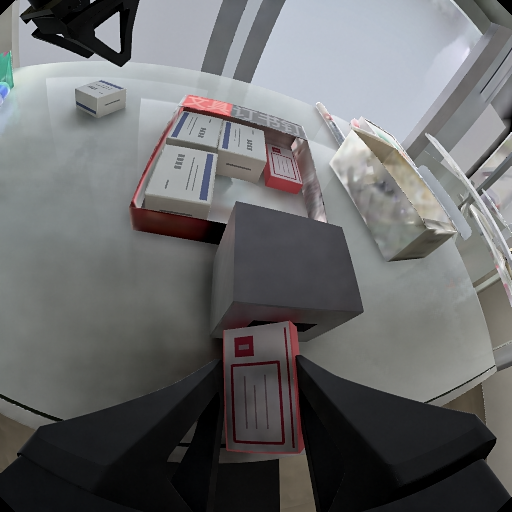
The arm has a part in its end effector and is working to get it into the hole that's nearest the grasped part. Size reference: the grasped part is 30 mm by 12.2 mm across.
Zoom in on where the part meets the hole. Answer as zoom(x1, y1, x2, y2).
zoom(130, 290, 320, 480)
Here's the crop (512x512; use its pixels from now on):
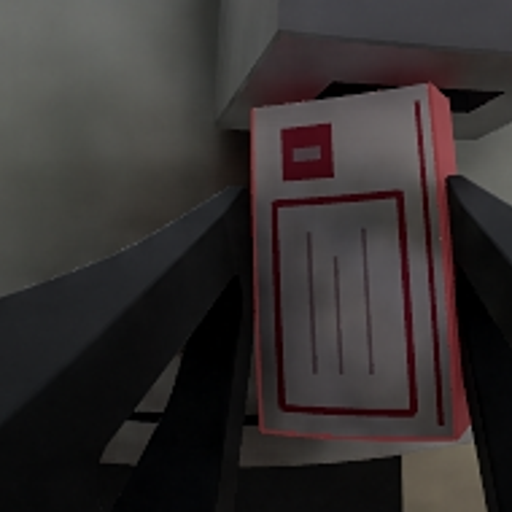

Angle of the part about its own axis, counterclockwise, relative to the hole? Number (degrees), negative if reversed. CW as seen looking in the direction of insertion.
+41

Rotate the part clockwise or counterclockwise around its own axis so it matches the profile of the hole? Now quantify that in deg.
41 deg clockwise

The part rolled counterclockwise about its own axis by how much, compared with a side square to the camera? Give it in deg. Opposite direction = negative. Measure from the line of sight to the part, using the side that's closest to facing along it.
+20

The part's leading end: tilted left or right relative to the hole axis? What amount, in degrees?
1 deg left

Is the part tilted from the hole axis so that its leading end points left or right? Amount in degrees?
1 deg left

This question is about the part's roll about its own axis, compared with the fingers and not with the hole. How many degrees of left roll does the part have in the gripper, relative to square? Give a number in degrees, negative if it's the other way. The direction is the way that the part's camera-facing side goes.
+19

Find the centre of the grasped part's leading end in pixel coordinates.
(350, 104)

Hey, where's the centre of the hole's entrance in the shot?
(408, 99)

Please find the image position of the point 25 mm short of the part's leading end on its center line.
(358, 258)

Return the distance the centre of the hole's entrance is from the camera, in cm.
11.1 cm

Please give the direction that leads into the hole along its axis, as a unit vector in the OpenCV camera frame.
[-0.03, -0.84, 0.55]

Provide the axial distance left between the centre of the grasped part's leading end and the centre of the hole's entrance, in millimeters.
1.5

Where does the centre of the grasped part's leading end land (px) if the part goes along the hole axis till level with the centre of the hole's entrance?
(349, 95)
